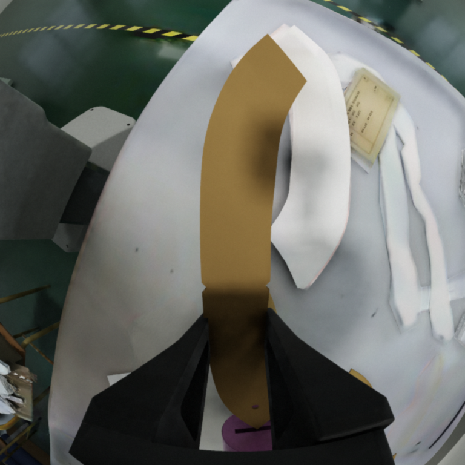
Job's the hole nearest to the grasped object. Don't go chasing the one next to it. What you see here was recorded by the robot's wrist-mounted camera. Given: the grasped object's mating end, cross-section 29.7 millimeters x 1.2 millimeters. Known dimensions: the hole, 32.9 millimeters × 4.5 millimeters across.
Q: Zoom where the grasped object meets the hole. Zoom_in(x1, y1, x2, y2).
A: zoom_in(190, 310, 340, 460)
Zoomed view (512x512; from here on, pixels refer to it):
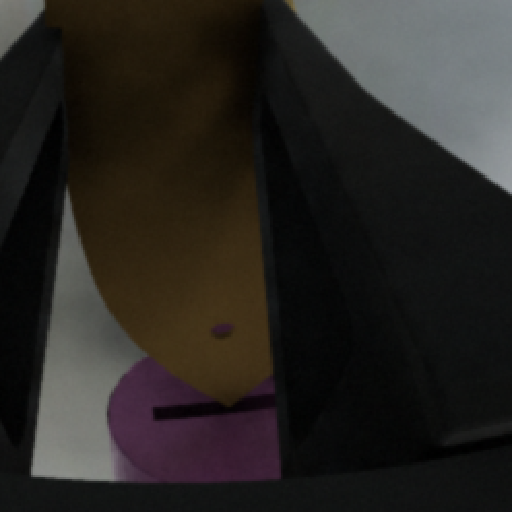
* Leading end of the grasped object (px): (228, 405)
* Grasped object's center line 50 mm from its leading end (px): (246, 262)
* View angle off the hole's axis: 42.2 degrees
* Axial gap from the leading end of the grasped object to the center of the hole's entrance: 3.5 mm
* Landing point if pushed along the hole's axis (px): (228, 415)

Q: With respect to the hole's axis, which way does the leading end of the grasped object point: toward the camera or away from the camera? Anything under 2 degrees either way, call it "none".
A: Away

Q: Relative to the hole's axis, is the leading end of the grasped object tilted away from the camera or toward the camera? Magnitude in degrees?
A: Away, 11.1 degrees

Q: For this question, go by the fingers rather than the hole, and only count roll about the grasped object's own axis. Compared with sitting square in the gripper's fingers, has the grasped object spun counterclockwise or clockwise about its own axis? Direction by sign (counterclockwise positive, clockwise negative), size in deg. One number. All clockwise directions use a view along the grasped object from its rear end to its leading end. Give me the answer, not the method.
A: 7.1

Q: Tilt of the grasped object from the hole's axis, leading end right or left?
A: Left

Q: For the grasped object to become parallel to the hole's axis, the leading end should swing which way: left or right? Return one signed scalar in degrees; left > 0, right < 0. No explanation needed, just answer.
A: -2.5

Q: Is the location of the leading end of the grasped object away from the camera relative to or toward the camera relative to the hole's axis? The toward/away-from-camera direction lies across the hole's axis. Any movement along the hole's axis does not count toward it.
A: Toward
